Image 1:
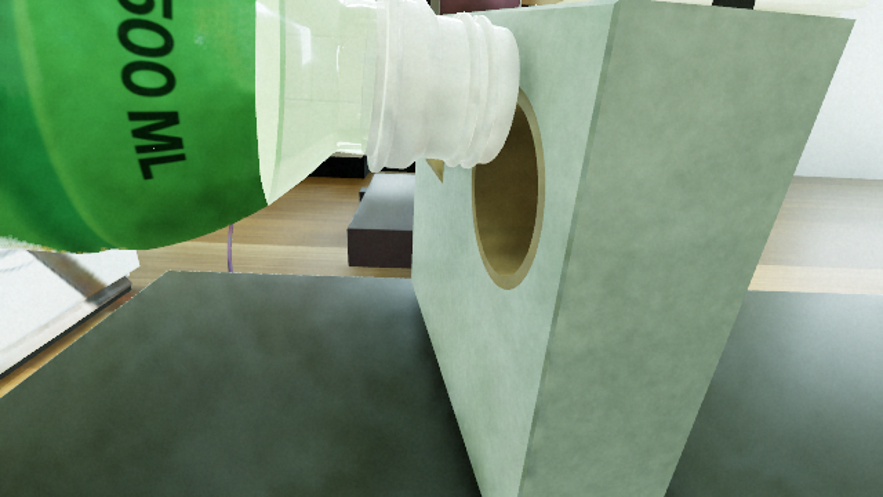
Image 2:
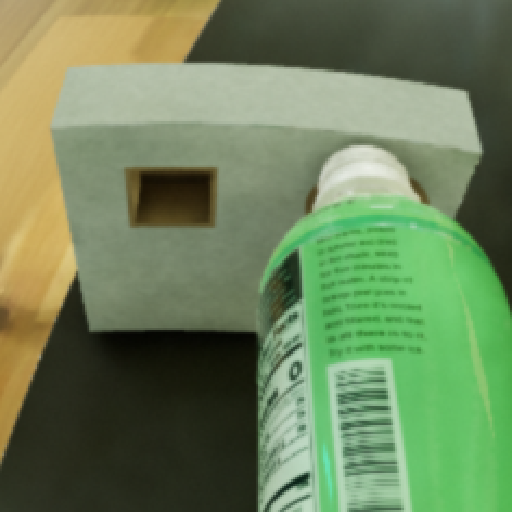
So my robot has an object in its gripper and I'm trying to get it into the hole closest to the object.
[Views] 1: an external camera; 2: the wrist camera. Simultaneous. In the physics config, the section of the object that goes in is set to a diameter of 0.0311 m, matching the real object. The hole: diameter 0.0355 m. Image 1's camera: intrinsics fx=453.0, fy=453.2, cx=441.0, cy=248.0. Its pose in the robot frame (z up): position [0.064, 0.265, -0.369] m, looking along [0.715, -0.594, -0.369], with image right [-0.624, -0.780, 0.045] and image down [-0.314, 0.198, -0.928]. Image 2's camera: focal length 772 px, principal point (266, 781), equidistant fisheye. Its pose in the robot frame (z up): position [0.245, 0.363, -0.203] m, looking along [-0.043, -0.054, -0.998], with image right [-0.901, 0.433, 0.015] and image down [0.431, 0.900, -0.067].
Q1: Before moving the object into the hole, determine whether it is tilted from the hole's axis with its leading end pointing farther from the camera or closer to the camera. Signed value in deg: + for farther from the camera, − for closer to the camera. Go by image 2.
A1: 5
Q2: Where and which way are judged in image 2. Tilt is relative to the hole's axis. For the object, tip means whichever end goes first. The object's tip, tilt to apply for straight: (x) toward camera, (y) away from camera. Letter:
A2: x
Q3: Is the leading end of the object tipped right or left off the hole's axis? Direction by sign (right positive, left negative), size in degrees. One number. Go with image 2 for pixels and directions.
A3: -1
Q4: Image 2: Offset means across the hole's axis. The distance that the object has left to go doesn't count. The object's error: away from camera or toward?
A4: Toward the camera.
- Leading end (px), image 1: (493, 98)
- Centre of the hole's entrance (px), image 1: (500, 189)
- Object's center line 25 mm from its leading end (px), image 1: (365, 81)
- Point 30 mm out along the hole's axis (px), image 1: (350, 191)
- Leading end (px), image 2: (362, 175)
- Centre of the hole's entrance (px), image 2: (367, 208)
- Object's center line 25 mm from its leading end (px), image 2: (368, 222)
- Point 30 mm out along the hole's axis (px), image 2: (373, 271)
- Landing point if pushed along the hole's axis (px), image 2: (361, 171)
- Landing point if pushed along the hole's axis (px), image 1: (502, 99)
